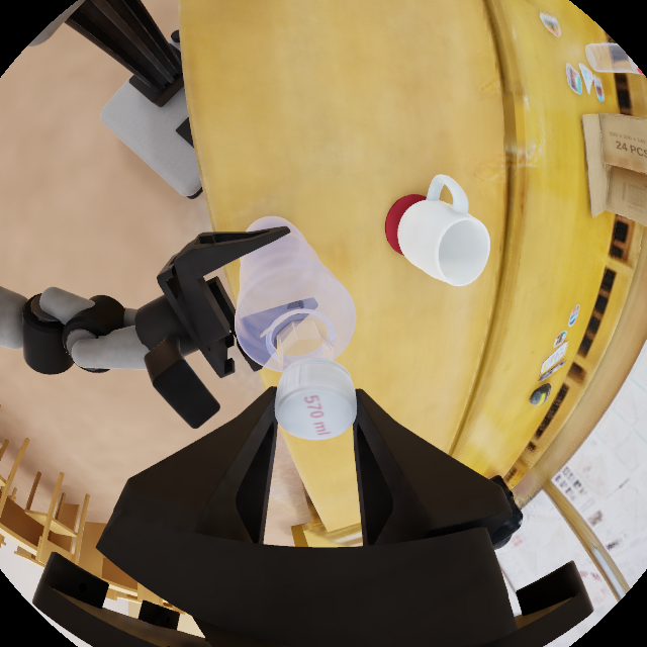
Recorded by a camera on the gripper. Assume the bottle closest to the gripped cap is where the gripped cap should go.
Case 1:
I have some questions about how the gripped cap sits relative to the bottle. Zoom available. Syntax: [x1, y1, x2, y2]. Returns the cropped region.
[270, 320, 400, 450]
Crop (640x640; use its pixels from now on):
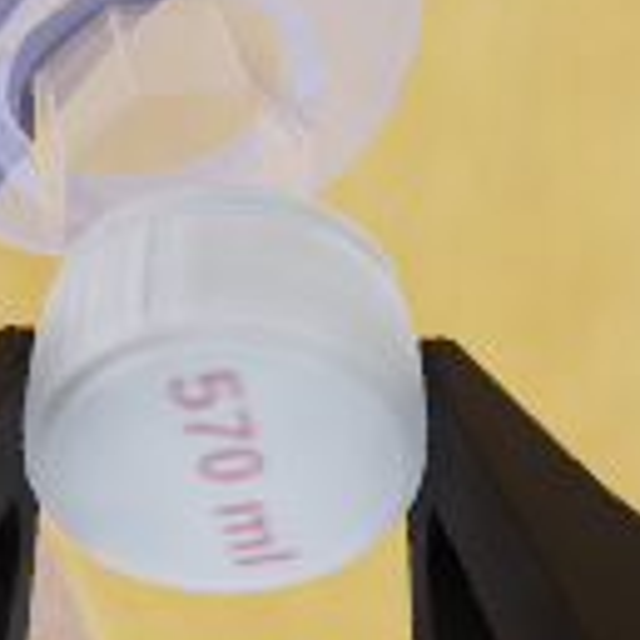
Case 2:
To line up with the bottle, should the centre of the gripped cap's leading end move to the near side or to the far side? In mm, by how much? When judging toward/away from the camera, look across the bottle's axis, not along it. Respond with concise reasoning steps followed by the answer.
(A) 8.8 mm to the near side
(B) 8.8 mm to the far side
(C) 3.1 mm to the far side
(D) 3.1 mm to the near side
Leading end at [226, 323], bottle at [183, 194]
Gap along the axis ≈ 15.5 mm
Pushed straight on, it lands at [191, 217]
Its miss has a component of 24.7 px to the far side
Scale that way ≈ 7.94 px/mm
Offset = 24.7 / 7.94 = 3.1 mm
Answer: D
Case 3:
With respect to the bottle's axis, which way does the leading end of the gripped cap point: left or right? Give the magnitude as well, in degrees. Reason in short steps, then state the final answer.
Leading end at [226, 323]
10 mm back along its center line: [225, 401]
If it were straight, that would be at [252, 402]
The difference has a component of 25.5 px left
At about 11.88 px/mm, that's 25.5 / 11.88 = 2.1 mm
Its rear end leans asin(2.1 / 10) = 12° that way, so its leading end points right
Answer: right, 12°
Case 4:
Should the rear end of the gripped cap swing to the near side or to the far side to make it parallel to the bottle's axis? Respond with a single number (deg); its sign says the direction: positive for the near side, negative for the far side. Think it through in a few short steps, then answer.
If it were straight, the gripped cap would be seen about 45° from end-on
It's seen about 41° from end-on
Its rear end leans 45 - 41 = 4° to the near side, so its leading end points to the far side
Answer: -4
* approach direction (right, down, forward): [-0.24, -0.49, 0.84]
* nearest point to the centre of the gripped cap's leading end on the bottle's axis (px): [218, 299]
